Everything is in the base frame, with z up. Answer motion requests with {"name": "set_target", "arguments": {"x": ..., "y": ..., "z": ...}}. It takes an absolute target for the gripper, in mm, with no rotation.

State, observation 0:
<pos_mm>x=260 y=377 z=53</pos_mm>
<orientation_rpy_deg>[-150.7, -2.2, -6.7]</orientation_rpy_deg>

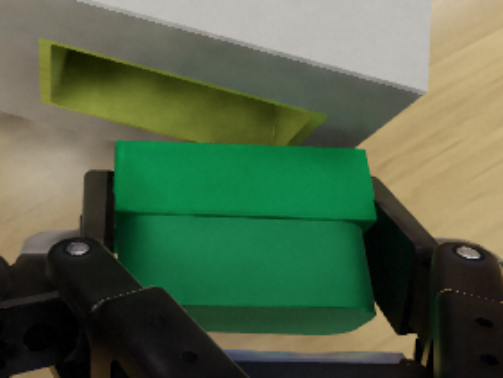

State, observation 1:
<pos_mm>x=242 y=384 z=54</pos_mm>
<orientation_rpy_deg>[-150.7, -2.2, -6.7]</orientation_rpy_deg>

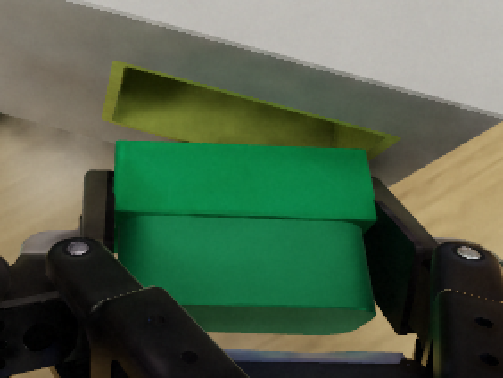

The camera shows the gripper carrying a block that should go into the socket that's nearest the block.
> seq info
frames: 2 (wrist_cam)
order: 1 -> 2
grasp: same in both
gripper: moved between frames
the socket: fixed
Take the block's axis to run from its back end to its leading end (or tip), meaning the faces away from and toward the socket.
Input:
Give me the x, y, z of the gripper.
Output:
x=242 y=384 z=54

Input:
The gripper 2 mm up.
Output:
{"name": "set_target", "arguments": {"x": 242, "y": 384, "z": 56}}
